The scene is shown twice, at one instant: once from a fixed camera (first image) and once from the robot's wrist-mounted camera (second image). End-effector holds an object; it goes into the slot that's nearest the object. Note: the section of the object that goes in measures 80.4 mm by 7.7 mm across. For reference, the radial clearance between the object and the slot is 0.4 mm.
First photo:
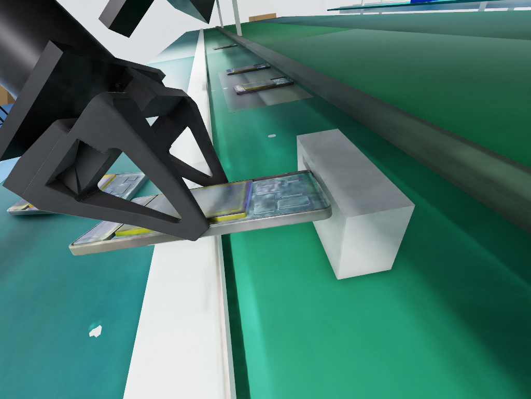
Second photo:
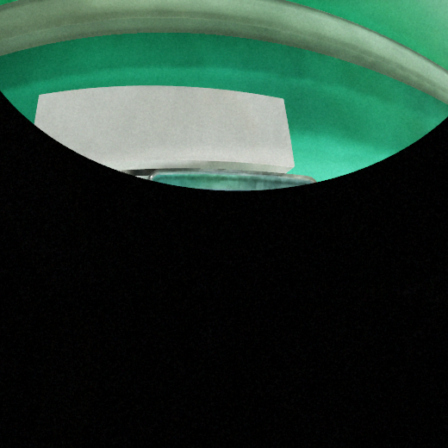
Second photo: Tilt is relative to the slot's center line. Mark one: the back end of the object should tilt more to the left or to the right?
right
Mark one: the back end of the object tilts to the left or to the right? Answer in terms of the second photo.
left
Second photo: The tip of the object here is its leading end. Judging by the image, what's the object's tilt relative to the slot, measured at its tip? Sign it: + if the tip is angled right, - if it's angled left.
6°
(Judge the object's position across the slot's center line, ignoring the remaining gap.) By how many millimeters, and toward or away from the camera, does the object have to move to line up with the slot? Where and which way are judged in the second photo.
6.1 mm away from the camera.
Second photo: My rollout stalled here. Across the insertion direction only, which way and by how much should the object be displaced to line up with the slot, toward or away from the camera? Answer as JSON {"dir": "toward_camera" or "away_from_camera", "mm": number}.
{"dir": "away_from_camera", "mm": 6.1}
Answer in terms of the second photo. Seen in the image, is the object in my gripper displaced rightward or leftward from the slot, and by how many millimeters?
Rightward, 32.1 mm
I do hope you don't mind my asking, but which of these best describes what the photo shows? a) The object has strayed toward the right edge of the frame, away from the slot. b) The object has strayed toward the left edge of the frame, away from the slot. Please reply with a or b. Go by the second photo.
a
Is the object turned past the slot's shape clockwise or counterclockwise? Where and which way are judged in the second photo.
counterclockwise
